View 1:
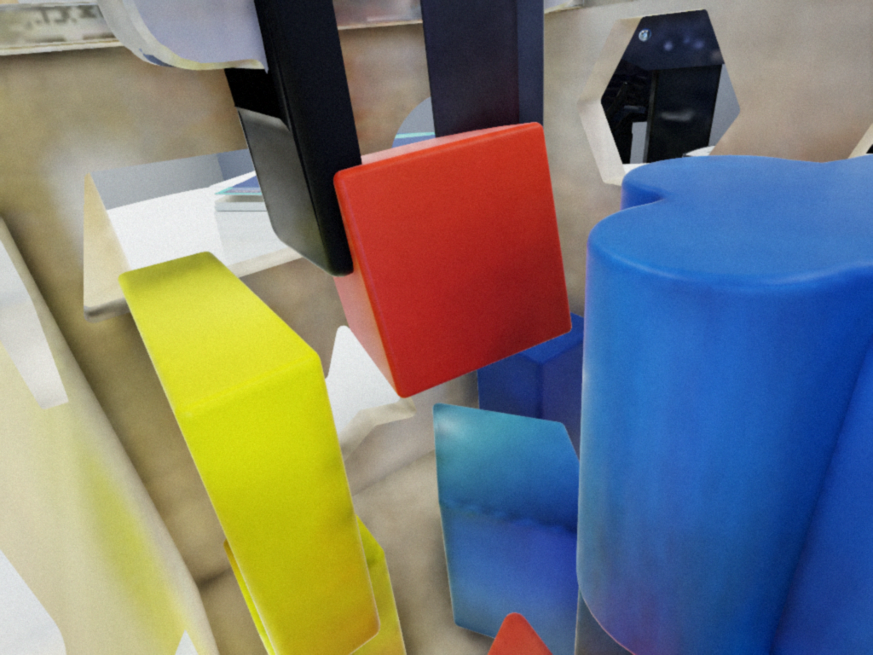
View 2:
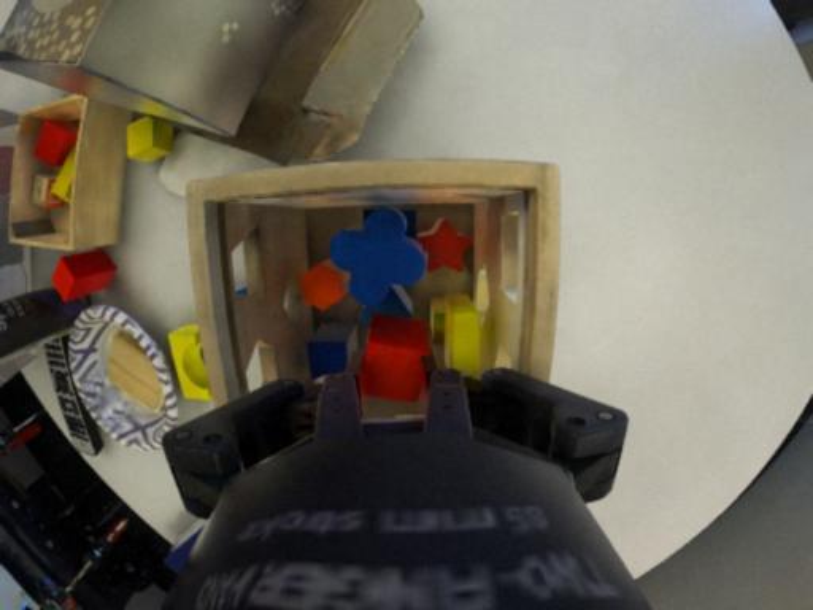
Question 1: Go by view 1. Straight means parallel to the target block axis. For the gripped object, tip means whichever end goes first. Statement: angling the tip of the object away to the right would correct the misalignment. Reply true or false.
false

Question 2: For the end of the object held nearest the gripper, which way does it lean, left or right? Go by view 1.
left

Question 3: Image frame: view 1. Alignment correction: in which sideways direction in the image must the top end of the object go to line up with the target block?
Right

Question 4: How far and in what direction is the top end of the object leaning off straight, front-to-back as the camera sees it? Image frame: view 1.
3° away from the camera

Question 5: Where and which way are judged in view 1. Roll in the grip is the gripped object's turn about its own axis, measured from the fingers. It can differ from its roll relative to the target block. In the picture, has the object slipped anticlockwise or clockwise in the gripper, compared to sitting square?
clockwise

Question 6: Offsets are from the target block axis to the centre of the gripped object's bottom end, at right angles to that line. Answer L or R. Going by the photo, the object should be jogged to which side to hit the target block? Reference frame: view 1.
R
